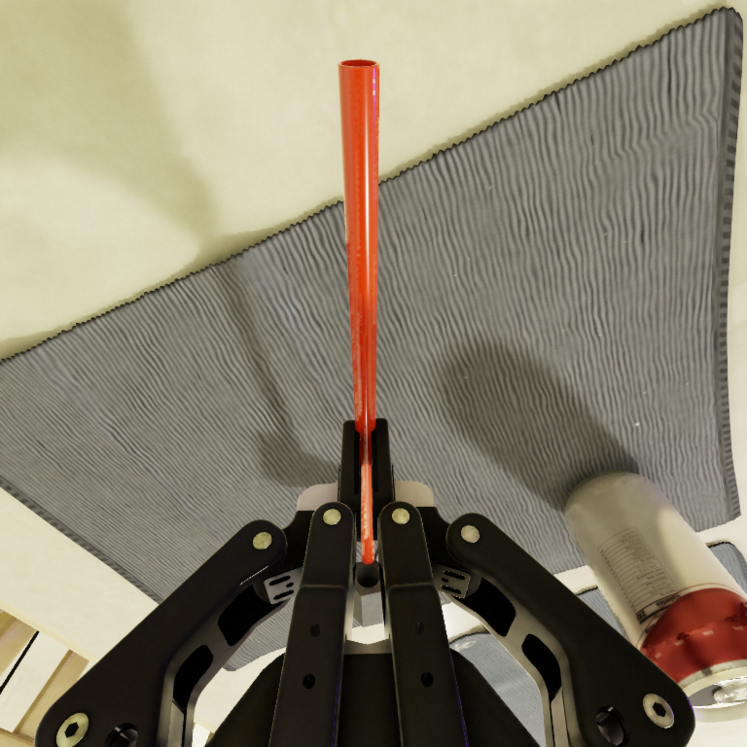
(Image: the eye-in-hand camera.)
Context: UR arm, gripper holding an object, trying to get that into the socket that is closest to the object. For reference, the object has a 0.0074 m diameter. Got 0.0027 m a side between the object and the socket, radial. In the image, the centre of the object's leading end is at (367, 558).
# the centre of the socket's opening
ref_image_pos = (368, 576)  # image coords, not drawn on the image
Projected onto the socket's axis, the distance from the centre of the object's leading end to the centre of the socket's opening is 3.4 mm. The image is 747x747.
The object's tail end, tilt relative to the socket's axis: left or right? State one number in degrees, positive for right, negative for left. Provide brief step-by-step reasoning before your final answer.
Leading end at (367, 558)
50 mm back along its center line: (367, 519)
If it were straight, that would be at (365, 496)
The difference has a component of 0.6 px right
At about 2.01 px/mm, that's 0.6 / 2.01 = 0.3 mm
Its tail end leans asin(0.3 / 50) = 0° that way
=> 0
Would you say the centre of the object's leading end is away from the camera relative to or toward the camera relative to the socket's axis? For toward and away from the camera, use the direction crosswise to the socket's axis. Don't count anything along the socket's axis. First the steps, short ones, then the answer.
Leading end at (367, 558), socket at (368, 576)
Gap along the axis ≈ 3.4 mm
Pushed straight in, it lands at (368, 561)
Its miss has a component of 15.0 px away from the camera
Scale that way ≈ 1.63 px/mm
Offset = 15.0 / 1.63 = 9.2 mm
=> away
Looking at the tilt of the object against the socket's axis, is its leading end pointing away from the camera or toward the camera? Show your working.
Leading end at (367, 558)
50 mm back along its center line: (367, 519)
If it were straight, that would be at (365, 496)
The difference has a component of 20.2 px toward the camera
At about 1.6 px/mm, that's 20.2 / 1.6 = 12.6 mm
Its tail end leans asin(12.6 / 50) = 15° that way, so its leading end points away from the camera
=> away
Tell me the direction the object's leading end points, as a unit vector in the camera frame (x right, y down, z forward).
[0.00, 0.70, 0.72]
